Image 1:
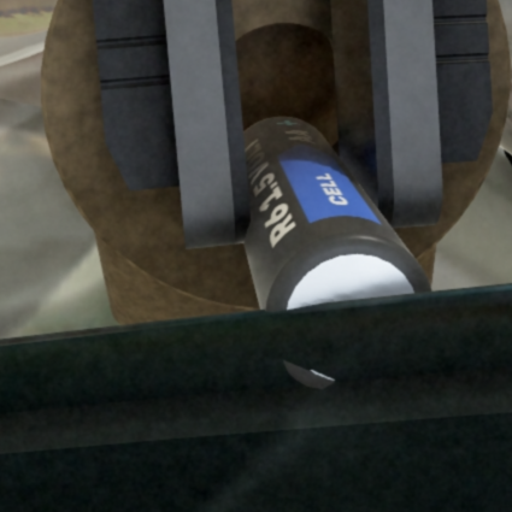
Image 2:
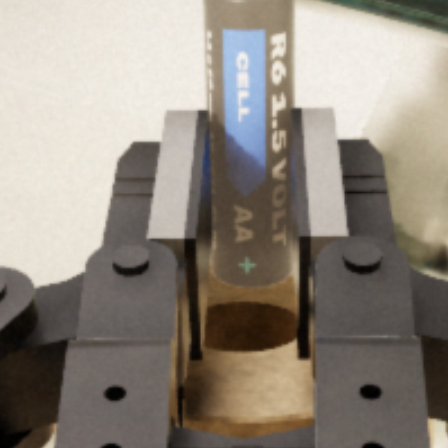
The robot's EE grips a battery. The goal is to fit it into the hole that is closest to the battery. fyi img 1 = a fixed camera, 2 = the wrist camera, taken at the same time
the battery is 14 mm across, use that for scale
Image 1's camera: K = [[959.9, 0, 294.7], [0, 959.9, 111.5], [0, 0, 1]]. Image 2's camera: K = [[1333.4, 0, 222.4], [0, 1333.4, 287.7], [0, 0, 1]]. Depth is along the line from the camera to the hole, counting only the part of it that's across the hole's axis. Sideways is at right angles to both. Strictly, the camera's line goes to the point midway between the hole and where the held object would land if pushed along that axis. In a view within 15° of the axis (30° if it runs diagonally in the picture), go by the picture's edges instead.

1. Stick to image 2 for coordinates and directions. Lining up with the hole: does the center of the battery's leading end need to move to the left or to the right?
Left
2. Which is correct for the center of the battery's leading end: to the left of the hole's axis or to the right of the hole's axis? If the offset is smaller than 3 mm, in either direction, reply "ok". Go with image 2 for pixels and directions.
ok
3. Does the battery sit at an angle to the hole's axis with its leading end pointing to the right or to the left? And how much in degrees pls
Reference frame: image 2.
Right, 1°
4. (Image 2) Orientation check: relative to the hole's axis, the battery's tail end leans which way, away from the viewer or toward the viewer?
Toward
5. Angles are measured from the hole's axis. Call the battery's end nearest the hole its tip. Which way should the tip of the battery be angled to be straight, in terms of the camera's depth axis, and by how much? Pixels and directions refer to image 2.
Toward the camera, 4°
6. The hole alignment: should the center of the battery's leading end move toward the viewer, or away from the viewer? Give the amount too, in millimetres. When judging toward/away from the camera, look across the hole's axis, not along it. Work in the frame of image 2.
Toward, 8.0 mm
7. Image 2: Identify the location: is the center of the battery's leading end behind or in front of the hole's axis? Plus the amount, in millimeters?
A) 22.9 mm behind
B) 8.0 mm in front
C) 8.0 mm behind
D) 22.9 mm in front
C
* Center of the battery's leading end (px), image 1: [279, 166]
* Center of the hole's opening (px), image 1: [283, 95]
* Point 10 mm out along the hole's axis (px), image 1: [293, 115]
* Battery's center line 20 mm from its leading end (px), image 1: [301, 211]
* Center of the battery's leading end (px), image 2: [252, 276]
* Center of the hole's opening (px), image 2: [243, 326]
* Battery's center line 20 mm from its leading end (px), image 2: [251, 164]
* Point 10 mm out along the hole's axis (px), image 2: [242, 269]
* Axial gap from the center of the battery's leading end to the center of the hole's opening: 5.5 mm
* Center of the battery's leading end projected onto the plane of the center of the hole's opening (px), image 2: [252, 306]
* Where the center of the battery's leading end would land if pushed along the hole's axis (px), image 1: [274, 153]
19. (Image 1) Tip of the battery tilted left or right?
Left
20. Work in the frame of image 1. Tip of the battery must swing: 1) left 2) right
2
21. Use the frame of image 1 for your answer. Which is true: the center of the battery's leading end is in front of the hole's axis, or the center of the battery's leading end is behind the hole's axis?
Behind
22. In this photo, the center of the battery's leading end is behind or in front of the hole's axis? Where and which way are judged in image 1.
Behind
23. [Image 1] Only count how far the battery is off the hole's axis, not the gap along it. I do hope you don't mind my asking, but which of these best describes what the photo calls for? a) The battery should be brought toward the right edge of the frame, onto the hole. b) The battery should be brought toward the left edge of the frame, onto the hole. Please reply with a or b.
a
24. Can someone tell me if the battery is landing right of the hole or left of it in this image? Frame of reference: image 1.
It's landing left of it.
